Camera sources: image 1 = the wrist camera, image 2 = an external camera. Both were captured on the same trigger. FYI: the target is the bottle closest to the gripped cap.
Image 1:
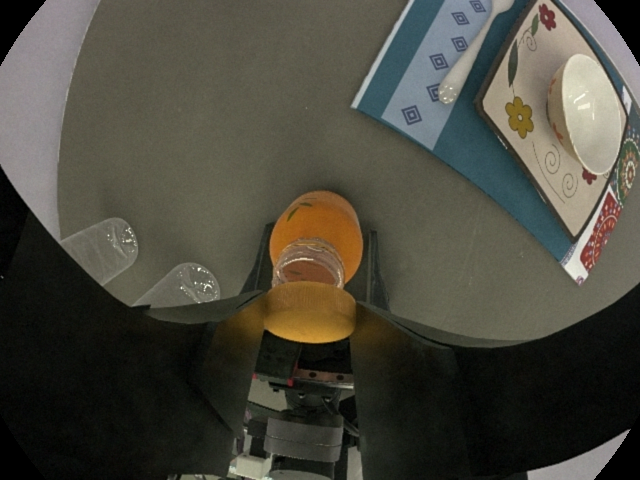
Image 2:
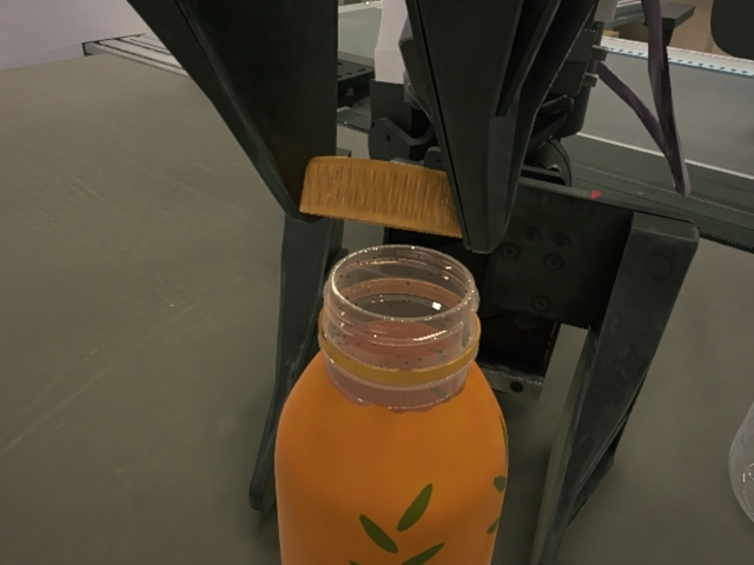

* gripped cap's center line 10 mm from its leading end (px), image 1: (308, 325)
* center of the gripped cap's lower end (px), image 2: (388, 225)
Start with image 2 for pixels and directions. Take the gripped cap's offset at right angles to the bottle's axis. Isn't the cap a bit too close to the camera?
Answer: No
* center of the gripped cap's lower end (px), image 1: (310, 304)
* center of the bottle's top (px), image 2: (402, 279)
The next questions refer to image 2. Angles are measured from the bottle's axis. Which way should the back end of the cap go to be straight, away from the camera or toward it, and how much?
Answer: Toward the camera, 28 degrees.
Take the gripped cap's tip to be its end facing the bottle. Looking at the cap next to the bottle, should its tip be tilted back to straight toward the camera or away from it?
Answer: Its tip should be tilted back away from the camera.
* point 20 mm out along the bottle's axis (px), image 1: (299, 313)
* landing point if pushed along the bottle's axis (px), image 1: (313, 289)
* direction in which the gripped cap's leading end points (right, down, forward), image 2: [-0.15, 0.99, 0.07]
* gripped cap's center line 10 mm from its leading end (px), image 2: (395, 181)
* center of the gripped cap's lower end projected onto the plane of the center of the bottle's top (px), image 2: (386, 276)
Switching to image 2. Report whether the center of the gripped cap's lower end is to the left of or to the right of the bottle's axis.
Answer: left
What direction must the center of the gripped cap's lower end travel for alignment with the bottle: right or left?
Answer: right
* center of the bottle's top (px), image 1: (305, 289)
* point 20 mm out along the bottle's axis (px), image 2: (406, 201)
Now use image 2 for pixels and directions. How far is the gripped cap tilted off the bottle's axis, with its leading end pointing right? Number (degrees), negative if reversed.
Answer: -6
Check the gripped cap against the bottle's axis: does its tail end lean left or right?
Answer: right
